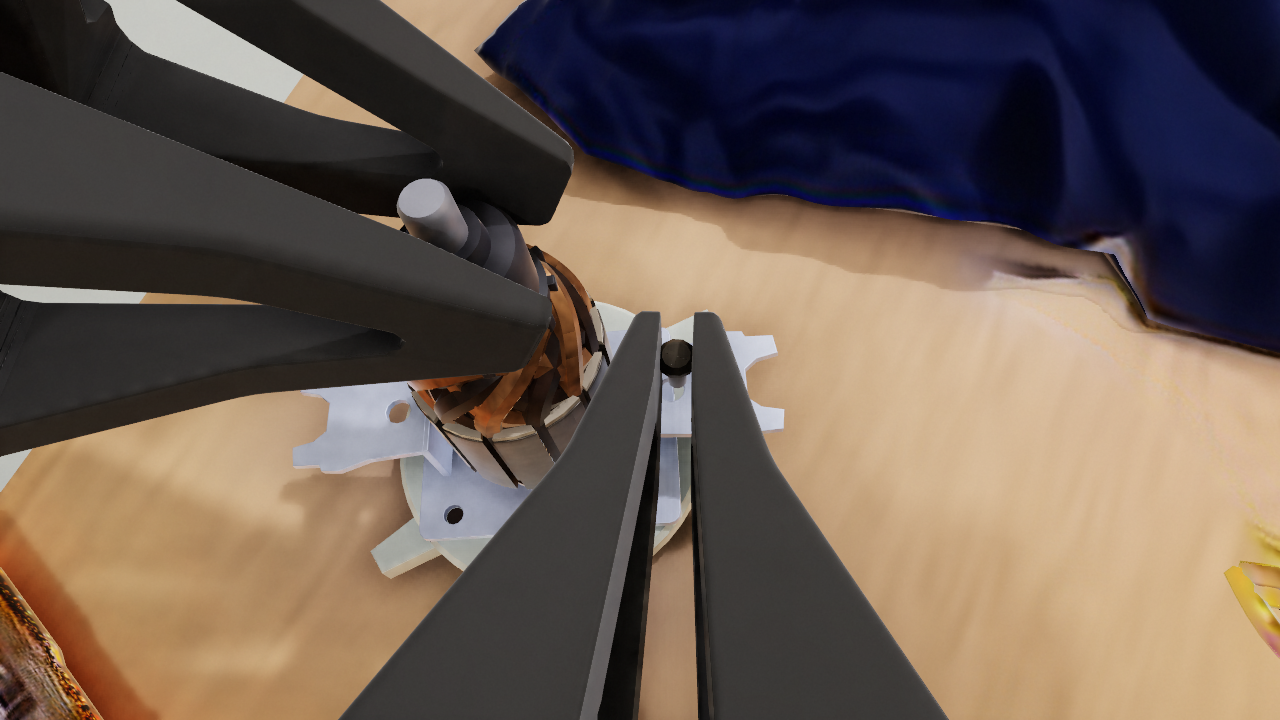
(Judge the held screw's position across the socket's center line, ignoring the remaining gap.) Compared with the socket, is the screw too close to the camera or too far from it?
Too close

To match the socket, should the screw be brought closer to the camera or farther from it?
Farther

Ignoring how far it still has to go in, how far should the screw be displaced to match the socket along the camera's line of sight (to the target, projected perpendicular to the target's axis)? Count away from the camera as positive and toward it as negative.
+4.6 mm

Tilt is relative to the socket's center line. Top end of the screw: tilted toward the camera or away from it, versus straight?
Toward

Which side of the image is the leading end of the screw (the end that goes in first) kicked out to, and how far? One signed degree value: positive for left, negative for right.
3°

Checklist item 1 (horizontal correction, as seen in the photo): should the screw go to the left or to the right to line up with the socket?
Left
